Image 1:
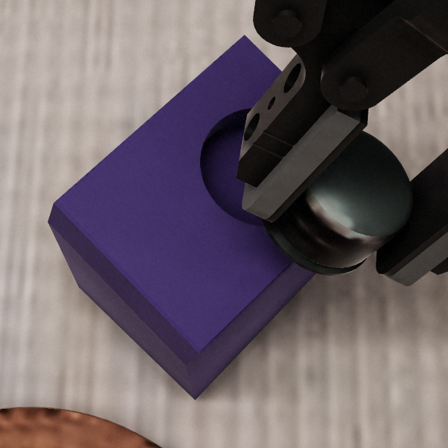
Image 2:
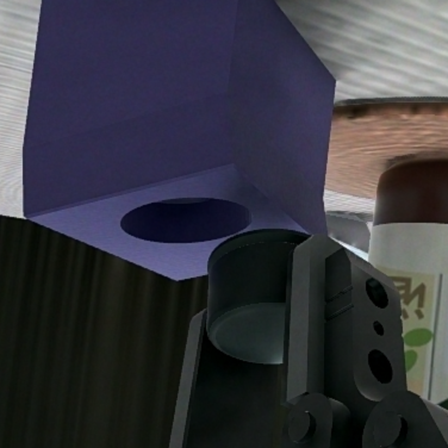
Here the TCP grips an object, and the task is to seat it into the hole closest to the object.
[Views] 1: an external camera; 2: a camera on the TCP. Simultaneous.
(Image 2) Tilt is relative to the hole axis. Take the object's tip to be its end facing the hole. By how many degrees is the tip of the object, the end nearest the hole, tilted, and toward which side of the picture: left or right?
6° to the right

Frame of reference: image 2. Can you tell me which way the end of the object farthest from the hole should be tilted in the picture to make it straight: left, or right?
Right

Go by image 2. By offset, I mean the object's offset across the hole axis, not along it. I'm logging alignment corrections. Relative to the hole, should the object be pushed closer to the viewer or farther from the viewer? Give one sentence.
It should be pushed farther from the viewer.

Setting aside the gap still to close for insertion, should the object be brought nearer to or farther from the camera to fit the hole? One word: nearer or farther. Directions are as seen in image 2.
farther

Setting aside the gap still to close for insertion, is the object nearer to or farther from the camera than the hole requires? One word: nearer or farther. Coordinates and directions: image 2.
nearer

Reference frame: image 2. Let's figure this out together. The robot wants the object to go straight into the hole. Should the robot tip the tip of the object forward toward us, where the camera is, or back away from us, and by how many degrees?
Forward toward us, 18 degrees.

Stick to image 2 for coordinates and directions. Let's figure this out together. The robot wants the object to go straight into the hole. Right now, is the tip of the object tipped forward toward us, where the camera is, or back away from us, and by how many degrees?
Back away from us, 18 degrees.

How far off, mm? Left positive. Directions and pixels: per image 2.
-18.5 mm

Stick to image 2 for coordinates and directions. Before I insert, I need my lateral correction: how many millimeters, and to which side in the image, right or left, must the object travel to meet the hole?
18.5 mm, left

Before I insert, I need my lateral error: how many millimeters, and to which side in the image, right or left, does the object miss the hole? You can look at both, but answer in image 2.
18.5 mm, right
